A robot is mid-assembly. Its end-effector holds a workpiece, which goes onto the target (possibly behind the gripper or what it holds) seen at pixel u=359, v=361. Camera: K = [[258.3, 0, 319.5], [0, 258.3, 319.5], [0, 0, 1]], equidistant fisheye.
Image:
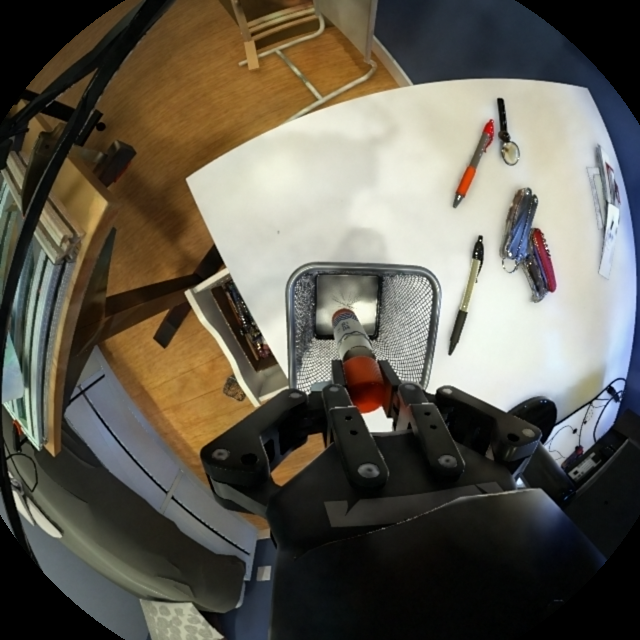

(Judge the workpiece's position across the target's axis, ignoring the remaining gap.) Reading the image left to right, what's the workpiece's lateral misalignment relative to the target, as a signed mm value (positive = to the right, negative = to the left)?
-2 mm

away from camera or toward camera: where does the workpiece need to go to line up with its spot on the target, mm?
toward camera, 3 mm

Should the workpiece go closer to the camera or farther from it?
Closer

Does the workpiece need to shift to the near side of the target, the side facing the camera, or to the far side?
near

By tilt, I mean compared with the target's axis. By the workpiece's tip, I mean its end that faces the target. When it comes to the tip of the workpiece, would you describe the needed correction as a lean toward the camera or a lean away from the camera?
Away

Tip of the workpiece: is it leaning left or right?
Right.

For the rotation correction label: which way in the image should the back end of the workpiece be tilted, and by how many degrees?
Right, 4°
